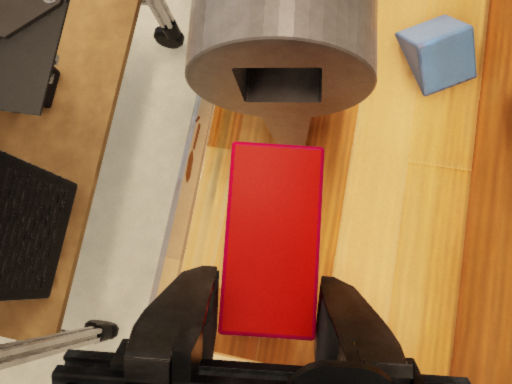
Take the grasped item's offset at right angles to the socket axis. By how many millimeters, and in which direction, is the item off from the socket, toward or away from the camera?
3 mm toward the camera
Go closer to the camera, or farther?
Farther.
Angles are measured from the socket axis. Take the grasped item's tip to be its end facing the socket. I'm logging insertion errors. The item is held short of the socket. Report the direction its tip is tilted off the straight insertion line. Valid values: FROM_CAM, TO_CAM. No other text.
TO_CAM
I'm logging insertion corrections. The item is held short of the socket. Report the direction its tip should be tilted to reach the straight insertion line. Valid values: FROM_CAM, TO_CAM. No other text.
FROM_CAM
